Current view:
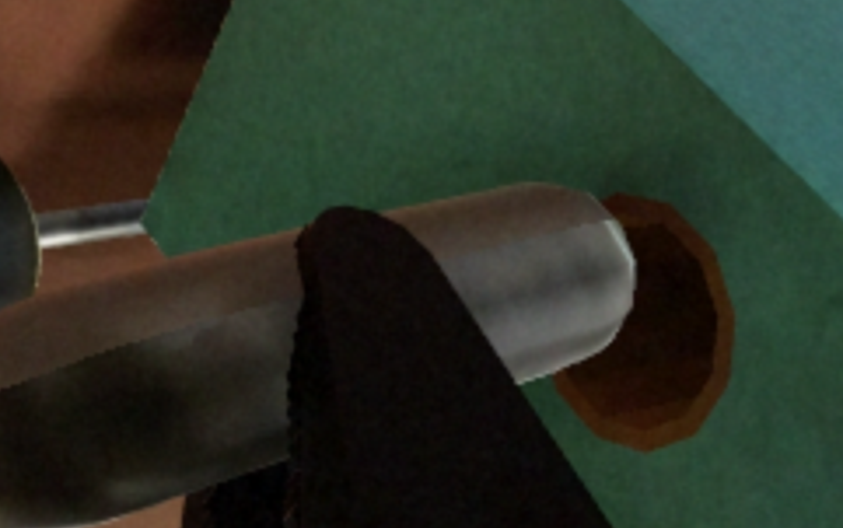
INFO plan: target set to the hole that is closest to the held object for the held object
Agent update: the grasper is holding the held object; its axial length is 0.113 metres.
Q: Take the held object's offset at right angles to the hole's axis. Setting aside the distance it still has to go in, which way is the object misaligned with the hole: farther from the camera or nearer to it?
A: Nearer
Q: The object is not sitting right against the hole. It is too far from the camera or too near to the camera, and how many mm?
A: Too near to the camera, by 0.8 mm.
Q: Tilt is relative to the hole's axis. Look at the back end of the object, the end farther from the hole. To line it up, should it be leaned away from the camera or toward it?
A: Away
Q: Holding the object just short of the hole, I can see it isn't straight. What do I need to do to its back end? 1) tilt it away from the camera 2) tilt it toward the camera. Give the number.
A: 1
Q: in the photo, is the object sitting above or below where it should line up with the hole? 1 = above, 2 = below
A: 1
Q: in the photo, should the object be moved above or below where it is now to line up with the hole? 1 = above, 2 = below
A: 2
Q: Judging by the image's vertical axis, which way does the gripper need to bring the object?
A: Down
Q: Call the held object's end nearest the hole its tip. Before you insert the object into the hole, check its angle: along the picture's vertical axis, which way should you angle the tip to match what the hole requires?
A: Down
